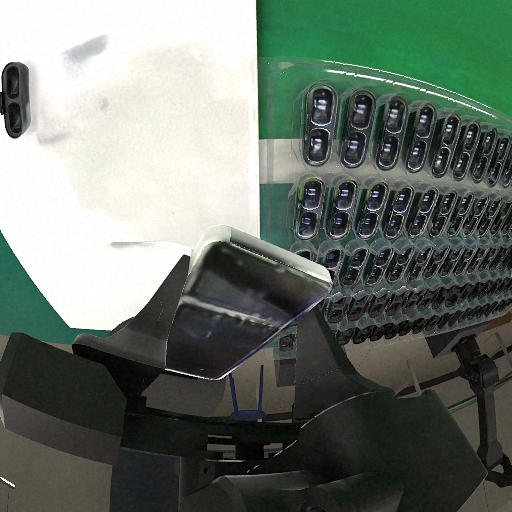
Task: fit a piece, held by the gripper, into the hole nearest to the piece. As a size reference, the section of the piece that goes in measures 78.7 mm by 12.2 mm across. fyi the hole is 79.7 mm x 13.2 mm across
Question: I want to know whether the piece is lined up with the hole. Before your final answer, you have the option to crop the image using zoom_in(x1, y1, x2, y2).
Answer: zoom_in(40, 180, 330, 470)
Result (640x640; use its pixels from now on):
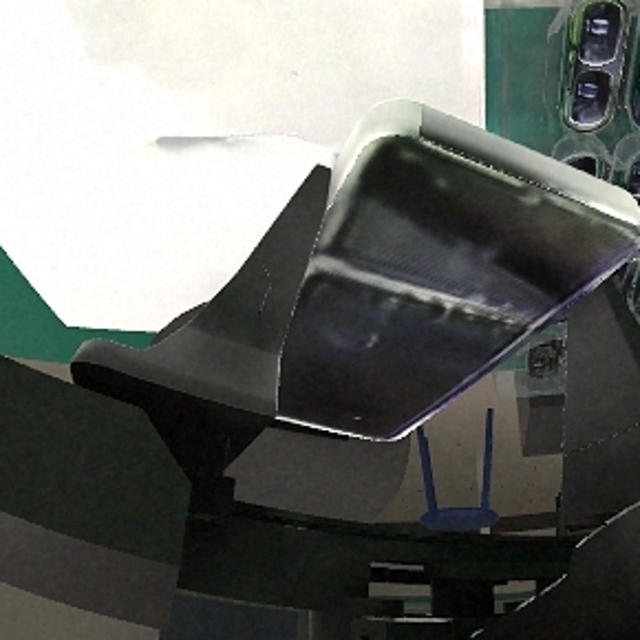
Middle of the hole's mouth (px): [271, 415]
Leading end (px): [312, 415]
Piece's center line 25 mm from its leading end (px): [329, 396]
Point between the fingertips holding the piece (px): [458, 228]
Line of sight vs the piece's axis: 25.5°
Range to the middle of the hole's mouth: 29.7 cm
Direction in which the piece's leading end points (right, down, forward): [-0.50, 0.64, 0.58]
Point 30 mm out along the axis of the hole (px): [277, 392]
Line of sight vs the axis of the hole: 21.9°
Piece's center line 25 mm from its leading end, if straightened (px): [321, 393]
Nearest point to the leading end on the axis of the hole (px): [279, 387]
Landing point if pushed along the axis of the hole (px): [300, 440]
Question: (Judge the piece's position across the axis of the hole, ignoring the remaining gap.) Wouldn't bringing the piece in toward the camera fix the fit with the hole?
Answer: No
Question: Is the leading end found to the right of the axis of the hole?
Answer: Yes
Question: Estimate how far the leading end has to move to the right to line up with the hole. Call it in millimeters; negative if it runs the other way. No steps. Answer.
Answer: -17.6
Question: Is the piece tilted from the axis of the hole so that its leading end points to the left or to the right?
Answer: Left
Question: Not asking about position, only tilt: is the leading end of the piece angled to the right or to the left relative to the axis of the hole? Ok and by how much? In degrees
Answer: 7.4° left
